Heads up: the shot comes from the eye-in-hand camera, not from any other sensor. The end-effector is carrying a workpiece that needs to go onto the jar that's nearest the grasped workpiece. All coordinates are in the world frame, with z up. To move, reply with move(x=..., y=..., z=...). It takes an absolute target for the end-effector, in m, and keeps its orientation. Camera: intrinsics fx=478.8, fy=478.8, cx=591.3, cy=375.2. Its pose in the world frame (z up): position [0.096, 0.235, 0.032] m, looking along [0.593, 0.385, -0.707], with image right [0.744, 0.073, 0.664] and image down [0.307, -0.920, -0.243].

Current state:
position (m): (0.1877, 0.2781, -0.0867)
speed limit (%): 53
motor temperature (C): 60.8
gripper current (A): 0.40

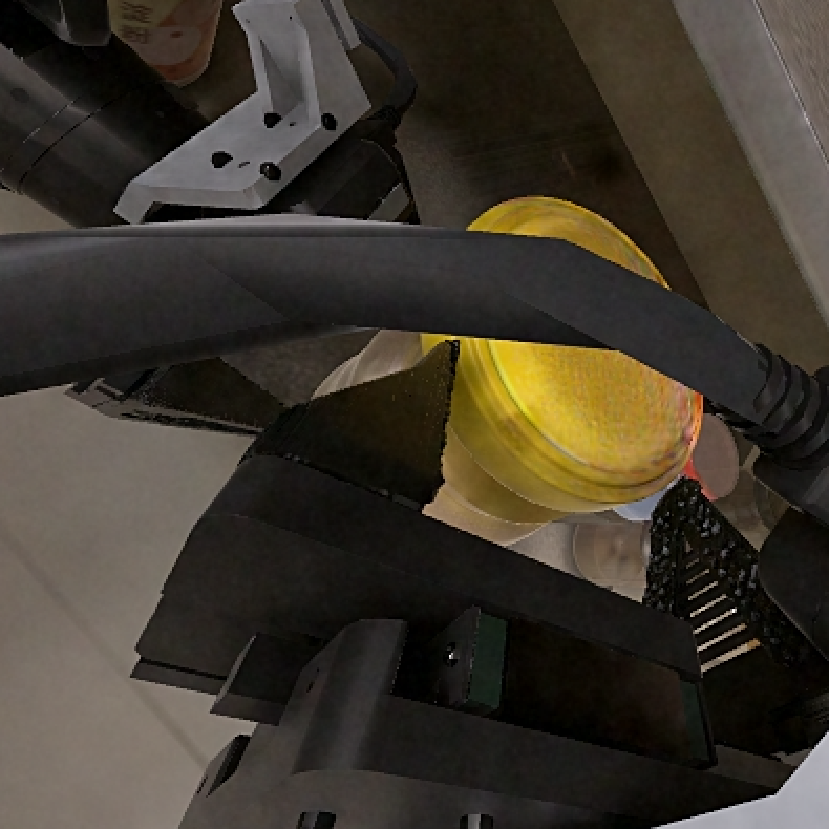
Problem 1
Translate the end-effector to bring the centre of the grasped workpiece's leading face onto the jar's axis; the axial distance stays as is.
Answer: move(x=0.1978, y=0.2731, z=-0.0867)
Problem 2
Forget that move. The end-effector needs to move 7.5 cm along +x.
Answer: move(x=0.2627, y=0.2781, z=-0.0867)
